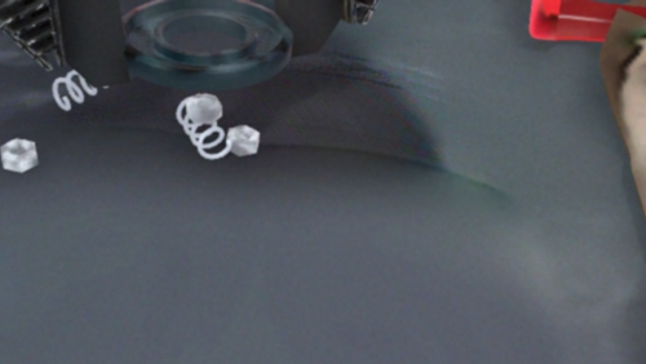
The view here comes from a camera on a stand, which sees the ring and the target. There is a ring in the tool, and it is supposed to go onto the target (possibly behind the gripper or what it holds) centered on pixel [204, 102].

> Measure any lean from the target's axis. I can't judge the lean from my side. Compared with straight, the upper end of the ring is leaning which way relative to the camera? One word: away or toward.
away
